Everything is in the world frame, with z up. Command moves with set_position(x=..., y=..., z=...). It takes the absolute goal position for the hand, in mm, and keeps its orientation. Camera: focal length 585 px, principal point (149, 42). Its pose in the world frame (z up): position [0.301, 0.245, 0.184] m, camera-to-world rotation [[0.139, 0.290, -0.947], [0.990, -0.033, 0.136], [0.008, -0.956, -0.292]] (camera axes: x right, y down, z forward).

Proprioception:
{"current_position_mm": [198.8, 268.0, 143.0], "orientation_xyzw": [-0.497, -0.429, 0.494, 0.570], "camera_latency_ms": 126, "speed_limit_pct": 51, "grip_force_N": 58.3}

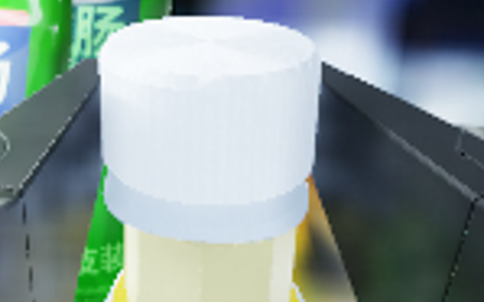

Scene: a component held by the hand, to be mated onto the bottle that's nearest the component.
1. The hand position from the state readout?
[198.8, 268.0, 143.0]
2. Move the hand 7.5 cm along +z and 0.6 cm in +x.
set_position(x=204.8, y=268.0, z=218.0)
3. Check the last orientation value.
[-0.497, -0.429, 0.494, 0.570]
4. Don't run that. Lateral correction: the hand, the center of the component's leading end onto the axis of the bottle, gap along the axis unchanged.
set_position(x=199.2, y=268.8, z=143.0)
